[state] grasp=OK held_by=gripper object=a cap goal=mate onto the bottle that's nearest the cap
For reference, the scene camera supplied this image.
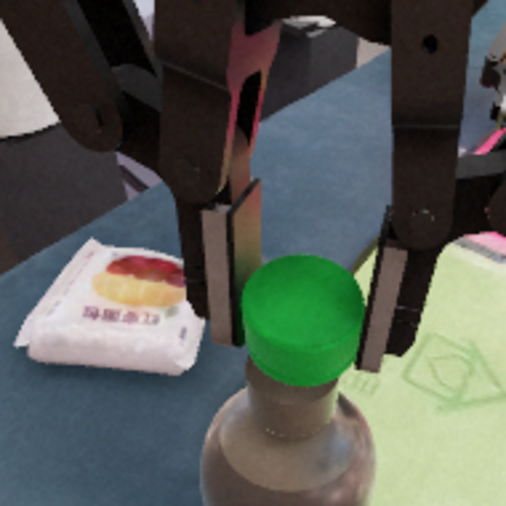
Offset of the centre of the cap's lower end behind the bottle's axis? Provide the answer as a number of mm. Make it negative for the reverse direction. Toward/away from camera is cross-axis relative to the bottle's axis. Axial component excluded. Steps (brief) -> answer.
Lower end at (304, 337), bottle at (293, 367)
Gap along the axis ≈ 6.9 mm
Pushed straight on, it lands at (303, 354)
Its miss has a component of 13.0 px away from the viewer
Scale that way ≈ 2.71 px/mm
Offset = 13.0 / 2.71 = 4.8 mm
Answer: 4.8

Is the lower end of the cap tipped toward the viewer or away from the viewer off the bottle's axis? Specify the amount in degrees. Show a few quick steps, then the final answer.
If it were straight, the cap would be seen about 44° from end-on
It's seen about 33° from end-on
Its upper end leans 44 - 33 = 11° toward the viewer, so its lower end points away from the viewer
Answer: 11 degrees away

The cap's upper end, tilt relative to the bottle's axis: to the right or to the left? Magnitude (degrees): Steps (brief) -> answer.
Lower end at (304, 337)
10 mm back along its center line: (304, 316)
If it were straight, that would be at (305, 310)
The difference has a component of 1.3 px to the left
At about 3.98 px/mm, that's 1.3 / 3.98 = 0.3 mm
Its upper end leans asin(0.3 / 10) = 2° that way, so its lower end points to the right
Answer: 2 degrees left
